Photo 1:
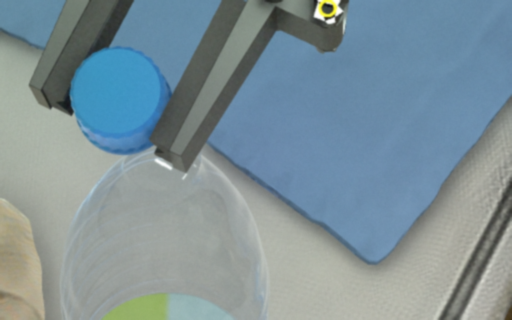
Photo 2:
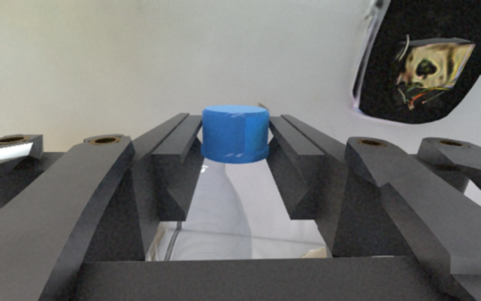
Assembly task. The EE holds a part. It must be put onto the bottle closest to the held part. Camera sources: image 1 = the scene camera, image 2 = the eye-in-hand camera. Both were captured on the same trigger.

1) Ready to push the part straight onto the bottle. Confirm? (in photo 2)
Not yet. Swing the part's rear end 17 degrees toward the camera, pivoting on its lower end. Move the part 17 mm left and 7 mm away from the camera. Then push it straight on.
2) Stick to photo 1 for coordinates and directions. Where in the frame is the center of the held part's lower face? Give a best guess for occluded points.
(124, 107)
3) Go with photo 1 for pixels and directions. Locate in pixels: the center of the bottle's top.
(162, 156)
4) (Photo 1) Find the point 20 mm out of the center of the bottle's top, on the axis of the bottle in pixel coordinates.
(161, 125)
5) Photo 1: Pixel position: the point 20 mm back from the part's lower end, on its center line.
(117, 91)
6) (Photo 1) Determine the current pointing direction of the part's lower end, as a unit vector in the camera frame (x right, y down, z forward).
[0.05, 0.23, 0.97]
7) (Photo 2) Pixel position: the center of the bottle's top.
(201, 156)
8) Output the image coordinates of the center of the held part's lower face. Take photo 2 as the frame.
(235, 151)
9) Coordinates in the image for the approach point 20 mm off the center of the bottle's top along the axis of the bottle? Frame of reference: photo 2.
(200, 122)
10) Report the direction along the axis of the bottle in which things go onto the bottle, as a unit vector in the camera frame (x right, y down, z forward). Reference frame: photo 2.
[-0.08, 0.82, 0.57]
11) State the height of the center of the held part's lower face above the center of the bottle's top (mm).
9 mm
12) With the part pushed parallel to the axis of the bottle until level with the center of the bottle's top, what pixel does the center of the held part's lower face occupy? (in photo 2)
(233, 165)
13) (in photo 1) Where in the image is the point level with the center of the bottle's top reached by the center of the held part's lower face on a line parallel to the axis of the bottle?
(125, 120)
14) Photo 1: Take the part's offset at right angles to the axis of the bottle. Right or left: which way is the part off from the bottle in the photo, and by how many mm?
Left, 12 mm
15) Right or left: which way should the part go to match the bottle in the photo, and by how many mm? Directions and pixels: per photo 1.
Right, 12 mm
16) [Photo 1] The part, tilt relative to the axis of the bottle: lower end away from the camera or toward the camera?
away
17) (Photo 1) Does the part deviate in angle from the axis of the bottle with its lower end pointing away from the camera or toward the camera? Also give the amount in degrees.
away, 16 degrees
